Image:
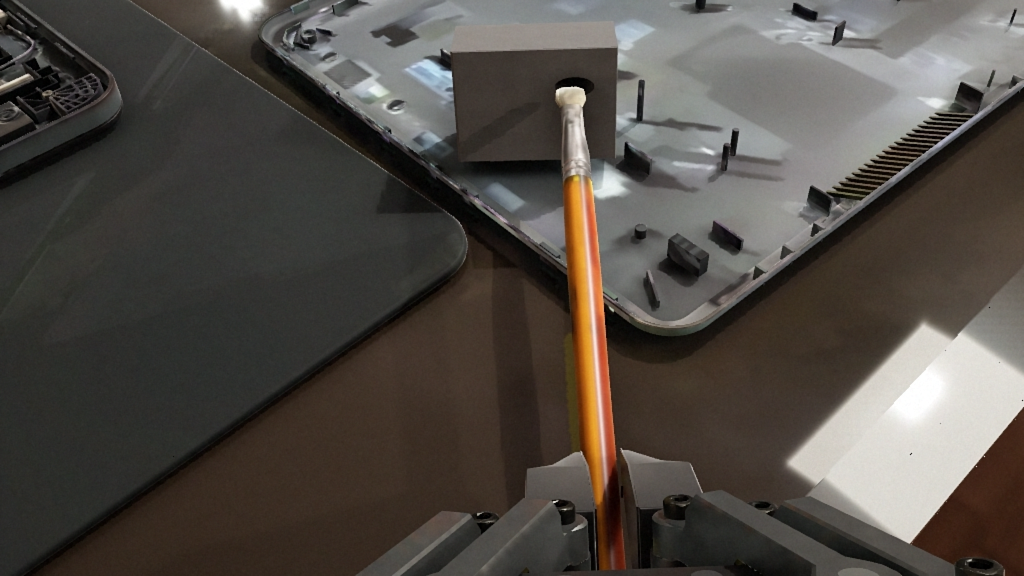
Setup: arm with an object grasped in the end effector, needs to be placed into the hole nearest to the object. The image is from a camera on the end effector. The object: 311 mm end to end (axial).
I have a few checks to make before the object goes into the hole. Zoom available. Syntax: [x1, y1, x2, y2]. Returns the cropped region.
[510, 40, 630, 160]
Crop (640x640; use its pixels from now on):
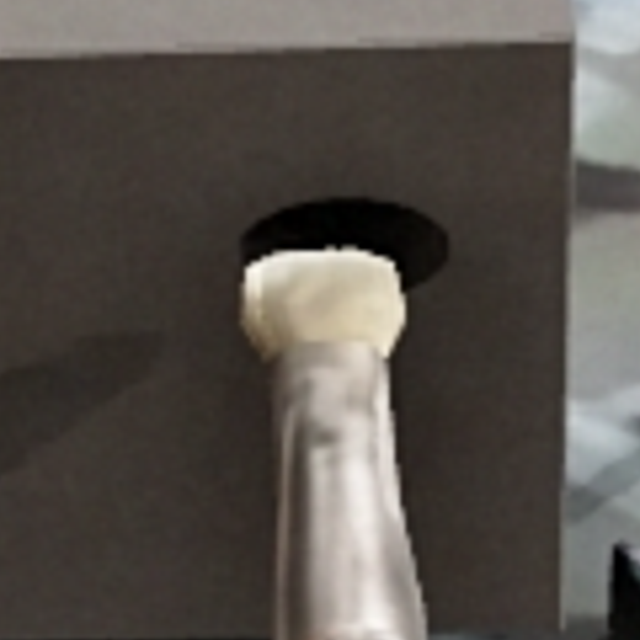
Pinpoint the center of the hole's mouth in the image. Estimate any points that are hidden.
(343, 250)
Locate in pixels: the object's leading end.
(318, 253)
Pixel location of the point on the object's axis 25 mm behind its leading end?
(340, 535)
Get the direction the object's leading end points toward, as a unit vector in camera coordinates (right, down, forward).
[-0.01, -0.78, 0.63]
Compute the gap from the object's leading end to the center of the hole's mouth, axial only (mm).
4.5 mm
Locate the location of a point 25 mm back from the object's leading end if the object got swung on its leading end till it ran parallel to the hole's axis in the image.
(329, 422)
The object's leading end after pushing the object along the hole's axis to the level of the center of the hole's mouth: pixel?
(316, 225)
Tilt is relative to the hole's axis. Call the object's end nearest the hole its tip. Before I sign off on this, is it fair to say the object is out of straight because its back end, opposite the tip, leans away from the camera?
Yes
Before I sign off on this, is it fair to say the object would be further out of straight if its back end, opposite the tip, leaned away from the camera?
Yes
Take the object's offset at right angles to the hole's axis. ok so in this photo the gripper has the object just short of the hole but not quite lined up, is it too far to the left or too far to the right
too far to the left
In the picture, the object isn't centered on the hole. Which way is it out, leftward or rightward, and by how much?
Leftward, 1.5 mm
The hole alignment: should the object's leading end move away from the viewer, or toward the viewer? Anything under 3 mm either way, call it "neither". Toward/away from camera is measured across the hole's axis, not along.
neither
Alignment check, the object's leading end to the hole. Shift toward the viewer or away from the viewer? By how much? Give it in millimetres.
Away, 1.8 mm
